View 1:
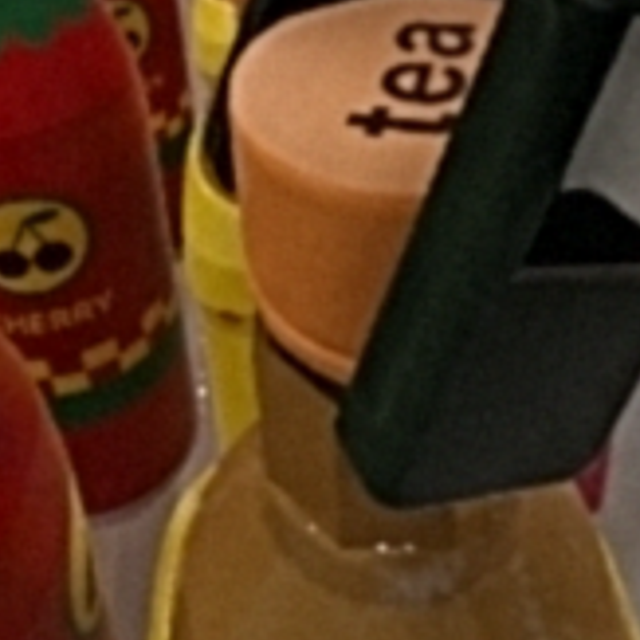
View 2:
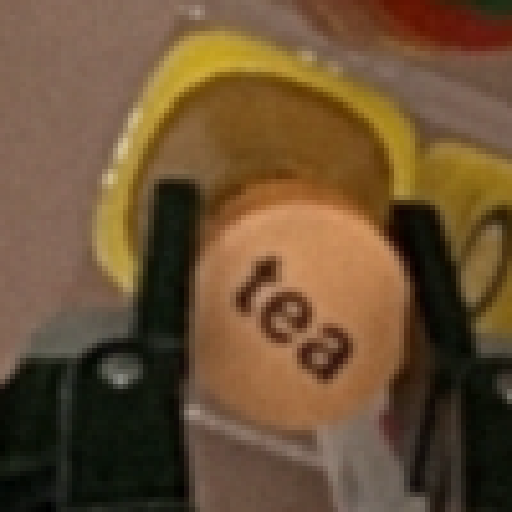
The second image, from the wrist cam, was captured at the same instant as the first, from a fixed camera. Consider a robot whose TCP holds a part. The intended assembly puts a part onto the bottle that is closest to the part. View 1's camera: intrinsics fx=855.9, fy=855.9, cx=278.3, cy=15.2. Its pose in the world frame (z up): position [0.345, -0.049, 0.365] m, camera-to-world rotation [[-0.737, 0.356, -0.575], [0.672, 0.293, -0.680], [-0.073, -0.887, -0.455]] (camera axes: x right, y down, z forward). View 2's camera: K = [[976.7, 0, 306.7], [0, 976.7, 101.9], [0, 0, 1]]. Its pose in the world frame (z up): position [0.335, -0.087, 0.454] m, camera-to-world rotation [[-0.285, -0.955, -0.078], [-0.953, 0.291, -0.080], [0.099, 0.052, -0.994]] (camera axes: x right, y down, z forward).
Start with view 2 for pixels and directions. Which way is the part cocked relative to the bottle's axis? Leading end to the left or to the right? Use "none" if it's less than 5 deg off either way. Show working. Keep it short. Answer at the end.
Leading end at (288, 281)
20 mm back along its center line: (299, 315)
If it were straight, that would be at (301, 317)
The difference has a component of 1.8 px to the left
At about 7.55 px/mm, that's 1.8 / 7.55 = 0.2 mm
Its tail end leans asin(0.2 / 20) = 1° that way, so its leading end points to the right
So: none

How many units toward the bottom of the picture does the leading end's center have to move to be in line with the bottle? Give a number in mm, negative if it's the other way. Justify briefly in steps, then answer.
Leading end at (288, 281), bottle at (278, 252)
Gap along the axis ≈ 2.5 mm
Pushed straight on, it lands at (287, 277)
Its miss has a component of 26.1 px toward the bottom of the picture
Scale that way ≈ 6.4 px/mm
Offset = 26.1 / 6.4 = 4.1 mm
So: -4.1

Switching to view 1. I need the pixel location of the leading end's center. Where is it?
(413, 261)

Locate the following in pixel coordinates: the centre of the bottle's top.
(384, 308)

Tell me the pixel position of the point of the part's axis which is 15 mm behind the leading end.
(412, 130)

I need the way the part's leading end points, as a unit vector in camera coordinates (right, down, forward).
[0.08, 0.88, 0.47]

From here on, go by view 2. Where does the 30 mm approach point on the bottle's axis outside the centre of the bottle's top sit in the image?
(294, 301)

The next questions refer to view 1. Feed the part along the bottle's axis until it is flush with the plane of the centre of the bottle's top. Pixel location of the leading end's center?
(413, 281)
